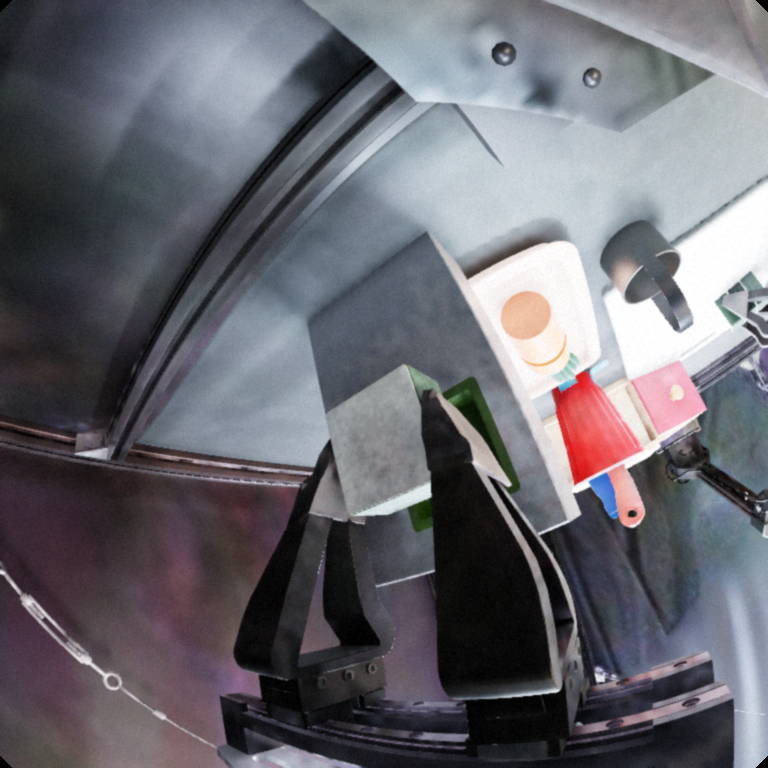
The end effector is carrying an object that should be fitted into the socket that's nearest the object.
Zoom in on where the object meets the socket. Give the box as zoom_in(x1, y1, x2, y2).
zoom_in(300, 330, 550, 580)
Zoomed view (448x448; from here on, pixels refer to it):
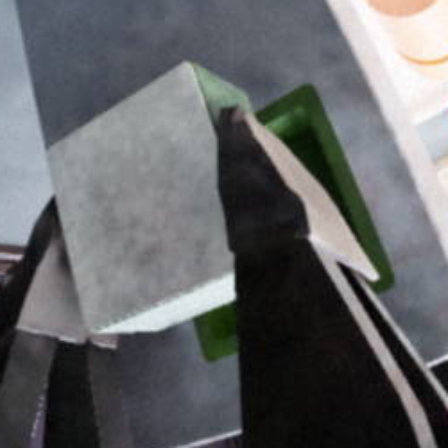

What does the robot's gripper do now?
Move the object 7 mm to the near side. Then guide it straight in.

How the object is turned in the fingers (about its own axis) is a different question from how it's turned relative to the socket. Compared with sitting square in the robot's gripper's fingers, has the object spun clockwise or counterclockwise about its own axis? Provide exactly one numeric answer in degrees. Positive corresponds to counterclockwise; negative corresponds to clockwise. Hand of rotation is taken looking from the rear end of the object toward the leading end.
+4

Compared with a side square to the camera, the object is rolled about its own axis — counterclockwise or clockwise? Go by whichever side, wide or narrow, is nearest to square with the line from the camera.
Counterclockwise

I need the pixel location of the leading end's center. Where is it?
[200, 213]

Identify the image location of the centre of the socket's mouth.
[260, 225]

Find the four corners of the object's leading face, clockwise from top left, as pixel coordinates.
[110, 168], [246, 89], [313, 267], [154, 333]

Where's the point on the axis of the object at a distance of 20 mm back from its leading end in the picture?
[140, 200]

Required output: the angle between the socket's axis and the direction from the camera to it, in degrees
27°

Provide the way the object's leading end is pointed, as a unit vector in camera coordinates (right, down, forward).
[0.59, 0.26, 0.77]

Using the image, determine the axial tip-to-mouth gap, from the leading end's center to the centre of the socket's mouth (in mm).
13 mm
